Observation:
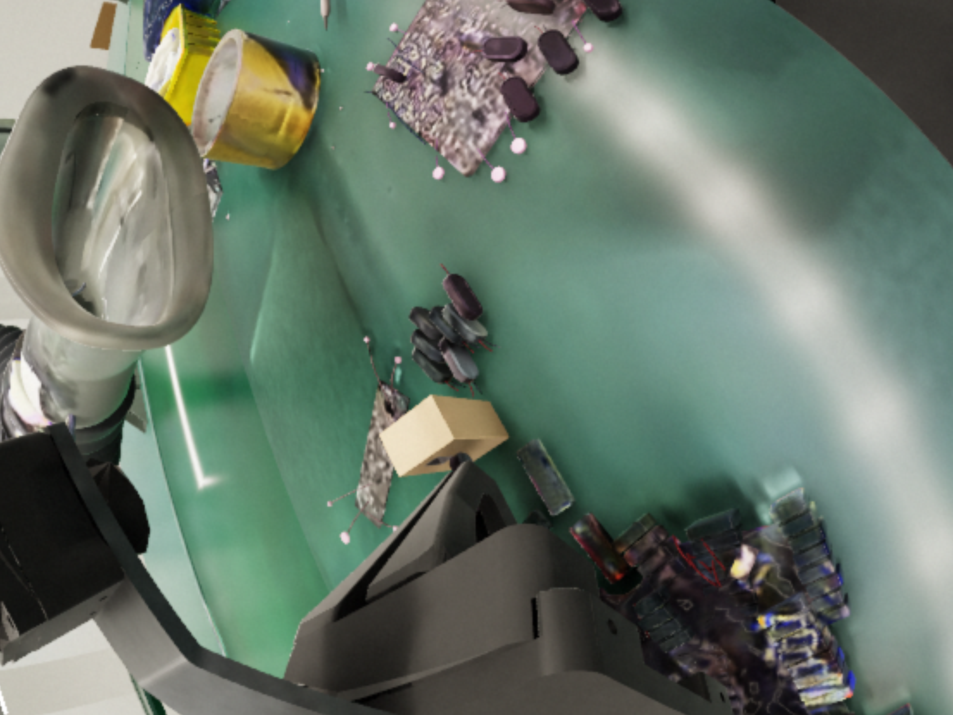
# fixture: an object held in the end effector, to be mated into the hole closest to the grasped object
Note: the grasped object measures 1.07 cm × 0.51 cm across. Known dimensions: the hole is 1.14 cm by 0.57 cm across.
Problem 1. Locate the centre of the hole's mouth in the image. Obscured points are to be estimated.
[439, 460]
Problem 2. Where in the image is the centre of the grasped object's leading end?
[457, 454]
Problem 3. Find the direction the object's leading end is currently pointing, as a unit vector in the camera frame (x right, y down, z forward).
[-0.44, -0.79, 0.43]
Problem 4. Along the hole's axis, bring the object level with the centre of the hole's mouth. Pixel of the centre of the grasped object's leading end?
[455, 452]
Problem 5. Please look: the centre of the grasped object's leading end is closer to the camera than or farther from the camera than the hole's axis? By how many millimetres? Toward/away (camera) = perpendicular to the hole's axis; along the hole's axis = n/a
Unclear from this view: probably between 4.0 mm closer and 8.0 mm farther. A closer look or another angle would help.
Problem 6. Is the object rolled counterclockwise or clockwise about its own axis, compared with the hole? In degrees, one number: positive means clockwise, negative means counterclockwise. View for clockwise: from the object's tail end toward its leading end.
7
